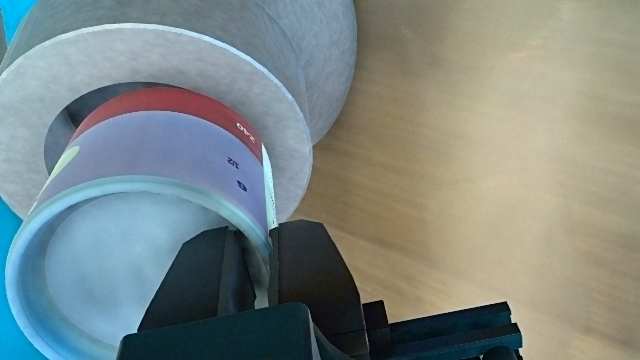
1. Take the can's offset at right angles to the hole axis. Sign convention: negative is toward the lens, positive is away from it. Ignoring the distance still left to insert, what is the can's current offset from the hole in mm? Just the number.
-2.5

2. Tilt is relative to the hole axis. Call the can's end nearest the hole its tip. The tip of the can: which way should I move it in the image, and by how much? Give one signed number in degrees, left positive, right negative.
3°

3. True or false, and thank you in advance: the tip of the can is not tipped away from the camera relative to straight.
False

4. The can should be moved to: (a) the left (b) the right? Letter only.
a

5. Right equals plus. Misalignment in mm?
6.2 mm

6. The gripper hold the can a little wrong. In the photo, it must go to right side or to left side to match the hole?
Left side
